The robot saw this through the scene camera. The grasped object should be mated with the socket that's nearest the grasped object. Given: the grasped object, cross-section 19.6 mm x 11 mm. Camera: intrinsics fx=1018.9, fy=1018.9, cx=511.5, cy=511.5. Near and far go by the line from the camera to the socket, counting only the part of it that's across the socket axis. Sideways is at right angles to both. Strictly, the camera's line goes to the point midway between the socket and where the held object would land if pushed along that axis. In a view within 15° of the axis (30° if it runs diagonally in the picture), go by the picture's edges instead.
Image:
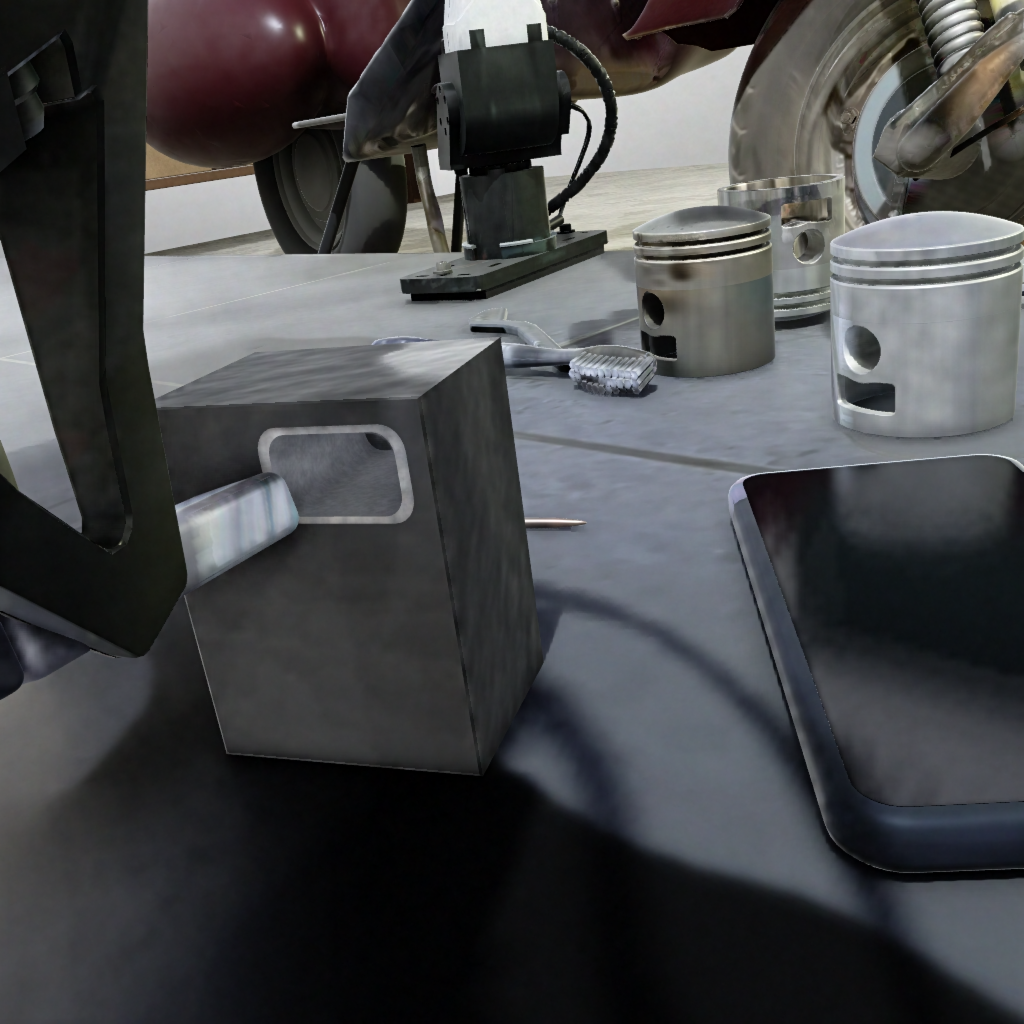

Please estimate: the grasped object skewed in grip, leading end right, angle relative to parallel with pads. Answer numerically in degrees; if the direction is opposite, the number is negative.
0
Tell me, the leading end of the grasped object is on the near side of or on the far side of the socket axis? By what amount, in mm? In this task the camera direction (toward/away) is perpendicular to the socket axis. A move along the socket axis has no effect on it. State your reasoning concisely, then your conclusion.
Leading end at (251, 509), socket at (334, 475)
Gap along the axis ≈ 3.6 mm
Pushed straight in, it lands at (262, 502)
Its miss has a component of 73.1 px to the far side
Scale that way ≈ 4.78 px/mm
Offset = 73.1 / 4.78 = 15.3 mm
So: far side, 15.3 mm
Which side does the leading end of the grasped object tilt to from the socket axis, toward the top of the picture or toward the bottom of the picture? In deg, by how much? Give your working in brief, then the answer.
Leading end at (251, 509)
50 mm back along its center line: (36, 619)
If it were straight, that would be at (46, 658)
The difference has a component of 36.5 px toward the top of the picture
At about 8.04 px/mm, that's 36.5 / 8.04 = 4.5 mm
Its tail end leans asin(4.5 / 50) = 5° that way, so its leading end points toward the bottom of the picture
So: down, 5 degrees
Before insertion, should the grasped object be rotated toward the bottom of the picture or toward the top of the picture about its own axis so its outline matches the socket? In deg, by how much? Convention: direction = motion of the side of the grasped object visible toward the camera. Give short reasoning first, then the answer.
Across its leading end, its midline runs from (240, 482) to (263, 537)
Matched to the socket, that would run from (247, 480) to (256, 538)
So it's rolled about 15° toward the top of the picture
So: down, 15 degrees
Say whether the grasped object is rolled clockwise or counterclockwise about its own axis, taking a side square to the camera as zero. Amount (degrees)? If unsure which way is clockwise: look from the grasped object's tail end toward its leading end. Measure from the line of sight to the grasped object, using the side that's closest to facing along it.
clockwise, 7 degrees
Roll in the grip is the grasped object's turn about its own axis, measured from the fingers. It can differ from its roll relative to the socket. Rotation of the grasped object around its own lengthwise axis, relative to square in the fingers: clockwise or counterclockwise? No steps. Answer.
counterclockwise
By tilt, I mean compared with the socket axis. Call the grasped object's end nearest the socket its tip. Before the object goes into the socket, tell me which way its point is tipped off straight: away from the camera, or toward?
Away
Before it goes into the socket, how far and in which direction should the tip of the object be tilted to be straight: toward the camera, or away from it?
3° toward the camera
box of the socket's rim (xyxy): [264, 431, 405, 516]
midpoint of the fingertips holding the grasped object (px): (82, 614)
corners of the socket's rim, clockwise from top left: (264, 435), (390, 431), (405, 516), (282, 516)
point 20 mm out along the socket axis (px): (274, 522)
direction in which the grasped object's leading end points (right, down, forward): [0.31, -0.28, 0.91]
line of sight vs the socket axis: 35 degrees
